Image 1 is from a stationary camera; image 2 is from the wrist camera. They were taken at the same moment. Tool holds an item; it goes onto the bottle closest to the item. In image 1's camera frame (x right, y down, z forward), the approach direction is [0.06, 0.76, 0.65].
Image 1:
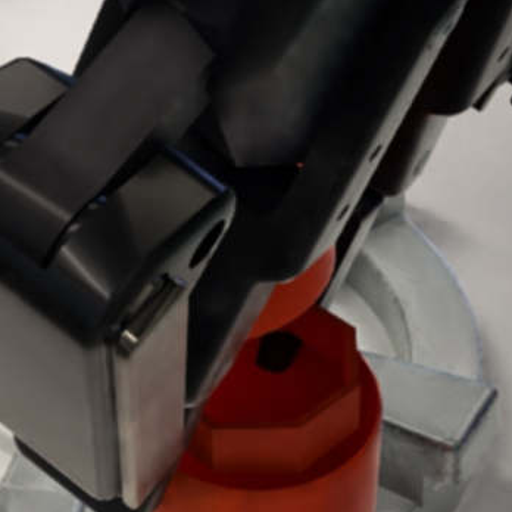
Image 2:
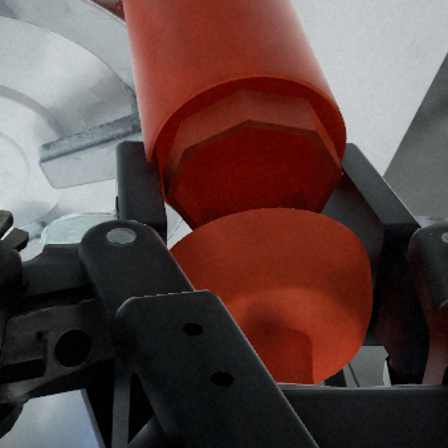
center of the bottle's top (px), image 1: [254, 357]
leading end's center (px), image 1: [199, 255]
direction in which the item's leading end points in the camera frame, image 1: [0.06, 0.75, 0.66]
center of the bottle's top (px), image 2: [252, 186]
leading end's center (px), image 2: [258, 282]
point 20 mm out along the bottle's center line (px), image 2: [270, 278]
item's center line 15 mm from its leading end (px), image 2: [273, 359]
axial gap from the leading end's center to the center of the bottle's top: 14.1 mm
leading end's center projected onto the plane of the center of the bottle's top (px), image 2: [246, 220]
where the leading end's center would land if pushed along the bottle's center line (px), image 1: [202, 336]
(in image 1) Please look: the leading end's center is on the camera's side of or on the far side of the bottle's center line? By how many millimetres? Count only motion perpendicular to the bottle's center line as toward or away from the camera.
far side, 4.4 mm
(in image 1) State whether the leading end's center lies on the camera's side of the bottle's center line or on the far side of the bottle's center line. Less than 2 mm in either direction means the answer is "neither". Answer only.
far side
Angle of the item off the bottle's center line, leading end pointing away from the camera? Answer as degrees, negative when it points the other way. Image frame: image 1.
+1
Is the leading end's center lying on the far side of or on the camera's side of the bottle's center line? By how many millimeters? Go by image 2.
far side, 8.0 mm
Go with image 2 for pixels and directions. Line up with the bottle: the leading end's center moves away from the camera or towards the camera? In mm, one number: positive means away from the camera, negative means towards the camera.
-8.0
